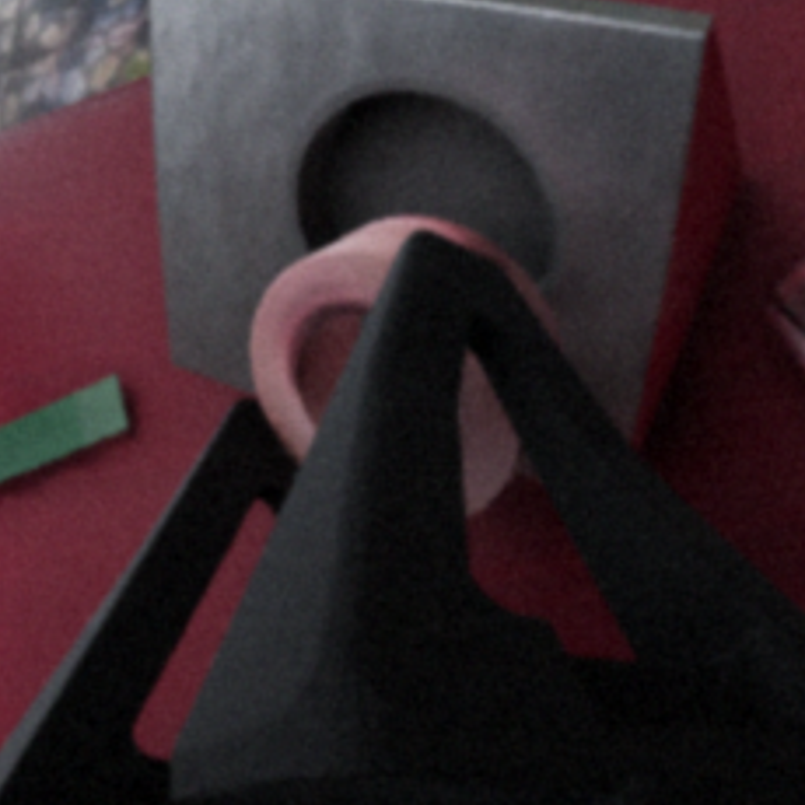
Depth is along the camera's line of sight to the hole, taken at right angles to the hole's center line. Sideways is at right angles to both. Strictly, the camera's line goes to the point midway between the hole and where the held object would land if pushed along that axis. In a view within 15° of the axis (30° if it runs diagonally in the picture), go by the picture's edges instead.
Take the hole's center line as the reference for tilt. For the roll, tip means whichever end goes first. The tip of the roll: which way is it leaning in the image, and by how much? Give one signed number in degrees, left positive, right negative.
-8°
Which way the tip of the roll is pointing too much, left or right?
It points too much to the right.
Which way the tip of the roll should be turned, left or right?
It should be turned to the left.
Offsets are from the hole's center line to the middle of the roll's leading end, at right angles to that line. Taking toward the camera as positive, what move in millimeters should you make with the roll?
8.0 mm
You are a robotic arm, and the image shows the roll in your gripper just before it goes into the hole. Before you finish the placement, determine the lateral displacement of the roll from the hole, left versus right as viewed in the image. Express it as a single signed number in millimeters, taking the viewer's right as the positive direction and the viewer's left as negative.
+14.6 mm
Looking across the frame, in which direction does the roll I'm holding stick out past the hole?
To the right.
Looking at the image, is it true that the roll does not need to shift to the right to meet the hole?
Yes
